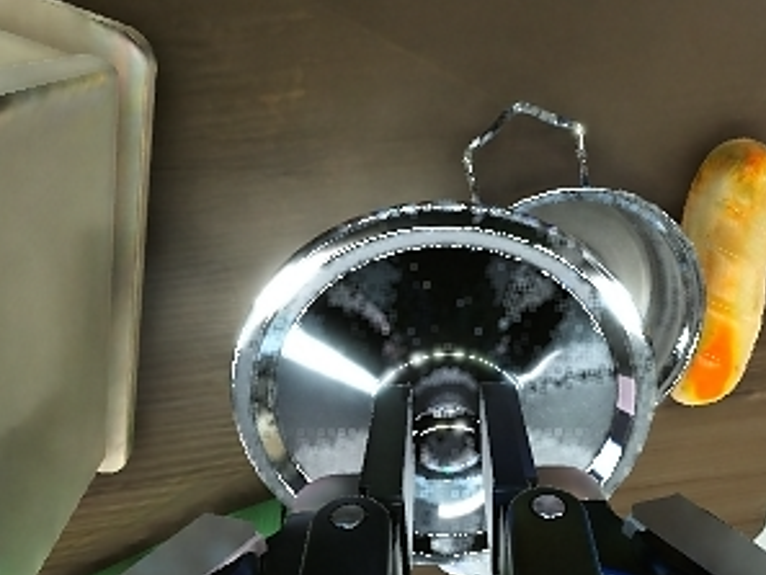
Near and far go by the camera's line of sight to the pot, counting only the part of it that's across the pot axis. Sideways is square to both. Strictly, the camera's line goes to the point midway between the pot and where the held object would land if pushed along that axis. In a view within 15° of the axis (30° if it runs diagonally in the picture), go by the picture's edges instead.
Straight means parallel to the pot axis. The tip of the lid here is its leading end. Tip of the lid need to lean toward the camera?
Yes
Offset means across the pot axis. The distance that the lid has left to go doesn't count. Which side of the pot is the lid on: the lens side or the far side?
the lens side
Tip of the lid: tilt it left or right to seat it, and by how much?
Left by 5°
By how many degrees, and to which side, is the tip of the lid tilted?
5° to the right
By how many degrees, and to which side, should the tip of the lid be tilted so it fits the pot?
5° to the left
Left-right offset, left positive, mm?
38.6 mm
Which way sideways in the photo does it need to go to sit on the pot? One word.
right
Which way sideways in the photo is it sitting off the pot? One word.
left
